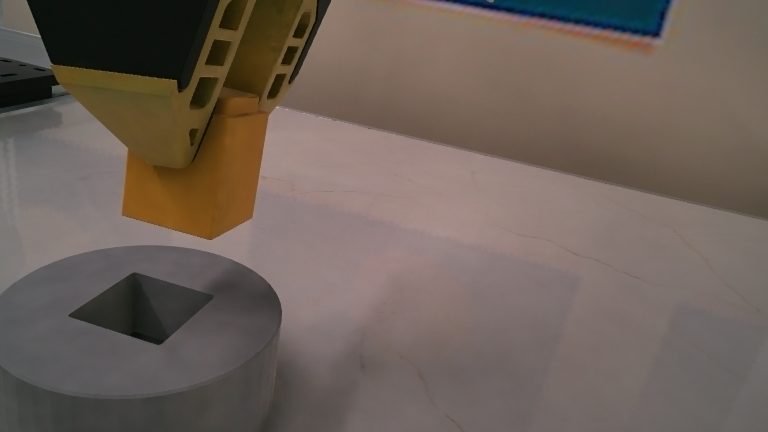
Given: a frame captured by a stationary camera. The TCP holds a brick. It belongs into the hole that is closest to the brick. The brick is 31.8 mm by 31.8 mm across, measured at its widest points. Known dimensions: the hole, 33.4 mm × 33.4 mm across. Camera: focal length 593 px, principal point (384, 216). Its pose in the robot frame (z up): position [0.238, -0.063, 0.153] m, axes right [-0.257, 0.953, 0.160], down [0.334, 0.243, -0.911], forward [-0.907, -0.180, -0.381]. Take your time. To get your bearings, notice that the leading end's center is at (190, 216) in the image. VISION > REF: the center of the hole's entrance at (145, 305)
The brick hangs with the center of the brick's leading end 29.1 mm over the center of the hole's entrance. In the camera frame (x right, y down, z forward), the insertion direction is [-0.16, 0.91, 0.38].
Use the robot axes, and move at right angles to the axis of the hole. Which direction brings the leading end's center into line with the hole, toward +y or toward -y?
-y

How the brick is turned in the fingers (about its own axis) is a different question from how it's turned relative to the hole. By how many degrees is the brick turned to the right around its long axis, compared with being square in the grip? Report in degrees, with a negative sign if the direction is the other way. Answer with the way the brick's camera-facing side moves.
1

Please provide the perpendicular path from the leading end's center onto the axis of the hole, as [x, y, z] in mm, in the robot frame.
[15.0, -6.6, 0.0]

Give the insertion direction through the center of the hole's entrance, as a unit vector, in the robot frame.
[0.00, 0.00, -1.00]

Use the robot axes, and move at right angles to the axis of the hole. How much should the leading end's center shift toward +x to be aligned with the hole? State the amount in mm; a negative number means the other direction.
15.0

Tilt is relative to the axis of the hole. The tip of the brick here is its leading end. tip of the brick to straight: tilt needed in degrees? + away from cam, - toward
+6°

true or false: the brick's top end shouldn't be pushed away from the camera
true

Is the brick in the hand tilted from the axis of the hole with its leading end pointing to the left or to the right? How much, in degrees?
Left, 5°

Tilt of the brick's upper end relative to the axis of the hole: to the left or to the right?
Right

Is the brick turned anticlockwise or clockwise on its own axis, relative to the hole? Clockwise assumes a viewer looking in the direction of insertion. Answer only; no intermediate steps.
Anticlockwise

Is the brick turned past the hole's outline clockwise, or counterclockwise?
counterclockwise

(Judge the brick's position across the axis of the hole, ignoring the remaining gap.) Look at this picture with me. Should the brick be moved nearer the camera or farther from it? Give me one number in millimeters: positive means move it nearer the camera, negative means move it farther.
+9.0 mm

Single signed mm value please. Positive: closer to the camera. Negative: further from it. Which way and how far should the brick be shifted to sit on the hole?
9.0
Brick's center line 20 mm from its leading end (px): (198, 159)
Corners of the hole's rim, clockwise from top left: (66, 316), (133, 271), (215, 296), (159, 345)
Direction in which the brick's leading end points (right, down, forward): [-0.21, 0.94, 0.26]
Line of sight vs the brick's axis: 72°
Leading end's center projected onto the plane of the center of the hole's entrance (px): (187, 290)
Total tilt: 8°
